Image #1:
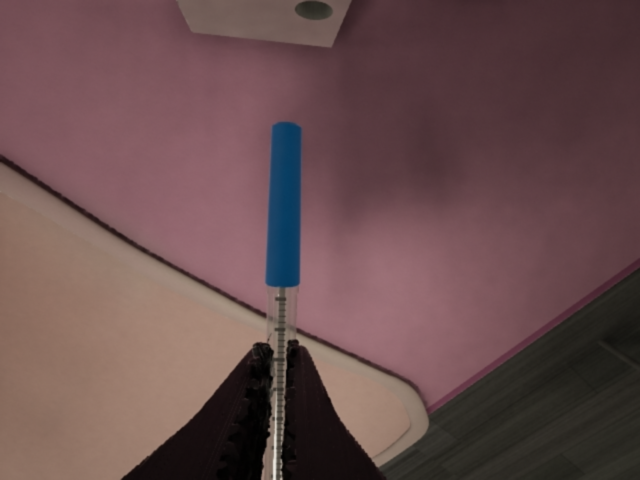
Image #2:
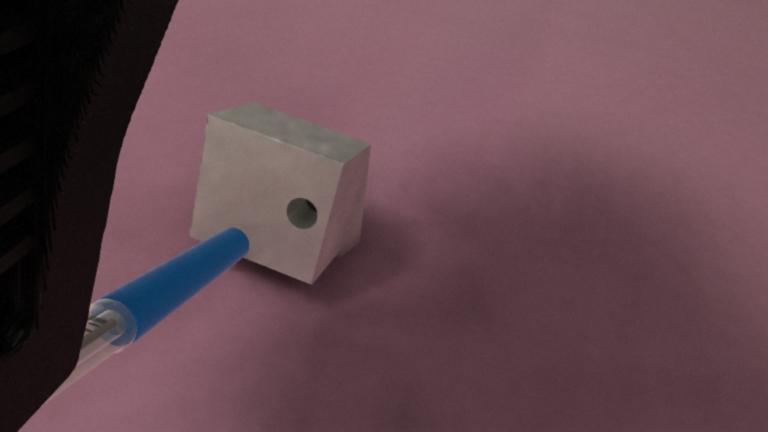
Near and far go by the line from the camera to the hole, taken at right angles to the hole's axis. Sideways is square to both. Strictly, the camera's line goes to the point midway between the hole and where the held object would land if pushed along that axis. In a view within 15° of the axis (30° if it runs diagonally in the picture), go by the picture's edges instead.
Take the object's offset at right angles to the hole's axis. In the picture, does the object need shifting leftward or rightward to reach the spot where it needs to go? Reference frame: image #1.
It needs shifting rightward.
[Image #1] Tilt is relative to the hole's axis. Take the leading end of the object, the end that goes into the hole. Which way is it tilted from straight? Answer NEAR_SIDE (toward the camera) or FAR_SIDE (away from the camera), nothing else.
FAR_SIDE
